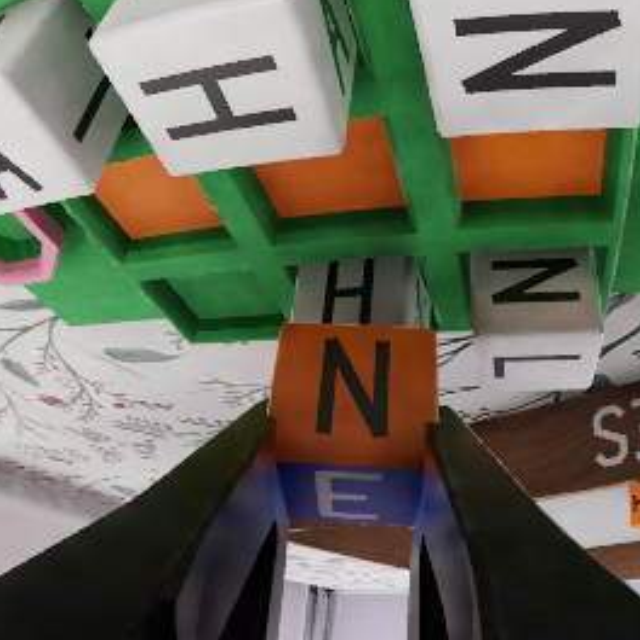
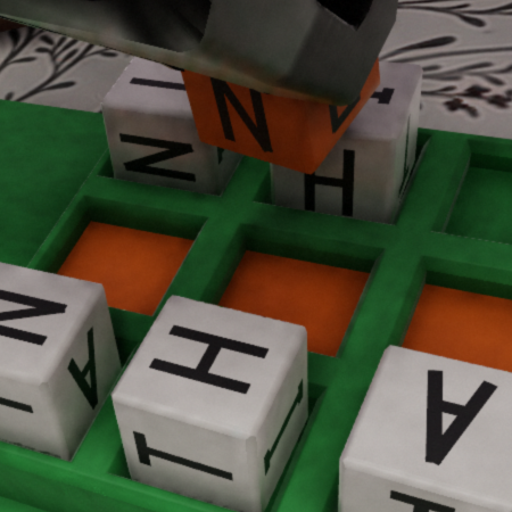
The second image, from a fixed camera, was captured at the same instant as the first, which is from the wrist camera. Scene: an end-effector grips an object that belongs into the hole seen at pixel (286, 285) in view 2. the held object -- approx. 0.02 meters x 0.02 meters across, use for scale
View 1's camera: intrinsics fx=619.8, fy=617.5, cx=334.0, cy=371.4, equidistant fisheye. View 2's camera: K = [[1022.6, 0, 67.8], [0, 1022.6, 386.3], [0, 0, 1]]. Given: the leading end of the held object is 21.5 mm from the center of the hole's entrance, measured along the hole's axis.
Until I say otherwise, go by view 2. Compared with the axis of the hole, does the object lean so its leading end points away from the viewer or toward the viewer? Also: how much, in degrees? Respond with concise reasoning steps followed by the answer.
If it were straight, the object would be seen about 54° from end-on
It's seen about 47° from end-on
Its back end leans 54 - 47 = 7° toward the viewer, so its leading end points away from the viewer
Answer: 7° away

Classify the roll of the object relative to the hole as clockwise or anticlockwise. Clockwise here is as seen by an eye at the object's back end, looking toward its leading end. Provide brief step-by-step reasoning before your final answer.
Across its leading end, its midline runs from (232, 99) to (349, 131)
Matched to the hole, that would run from (225, 110) to (355, 119)
So it's rolled about 13° clockwise
Answer: Clockwise

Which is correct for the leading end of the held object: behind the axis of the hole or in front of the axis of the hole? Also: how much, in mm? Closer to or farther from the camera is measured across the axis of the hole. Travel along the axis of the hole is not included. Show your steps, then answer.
View 2: leading end at (288, 114), hole at (286, 285)
View 1: leading end at (358, 365), hole at (321, 189)
Let g be the gap along the axis, d the offset away from view 2's camera, and s the offset to the right in view 2
s ≈ 0.9 mm
In view 2 it looks 25.1 mm out along the axis: 0.71 g + 0.71 d = 25.1
In view 1 it looks 8.6 mm across the axis (right is positive): 0.66 d - 0.75 s = 8.6
Solving: g = 21.3 mm, d = 14.1 mm
Answer: 14.1 mm behind

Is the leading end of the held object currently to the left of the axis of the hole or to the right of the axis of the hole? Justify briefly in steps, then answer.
Leading end at (288, 114), hole at (286, 285)
Gap along the axis ≈ 21.5 mm
Pushed straight in, it lands at (291, 224)
Its miss has a component of 6.0 px to the right
Scale that way ≈ 6.41 px/mm
Offset = 6.0 / 6.41 = 0.9 mm
Answer: Right

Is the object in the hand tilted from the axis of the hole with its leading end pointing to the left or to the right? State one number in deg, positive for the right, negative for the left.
6

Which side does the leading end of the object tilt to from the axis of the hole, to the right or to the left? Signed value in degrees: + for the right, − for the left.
6
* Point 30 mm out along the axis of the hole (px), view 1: (293, 380)
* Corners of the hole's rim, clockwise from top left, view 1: (213, 143), (385, 117), (416, 232), (272, 245)
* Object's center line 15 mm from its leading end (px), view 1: (352, 461)
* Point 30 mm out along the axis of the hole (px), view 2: (282, 125)
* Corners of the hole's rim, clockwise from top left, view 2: (241, 223), (383, 248), (338, 356), (188, 322)
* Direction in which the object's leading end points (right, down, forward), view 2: [0.30, 0.53, 0.79]
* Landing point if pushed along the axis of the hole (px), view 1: (368, 244)
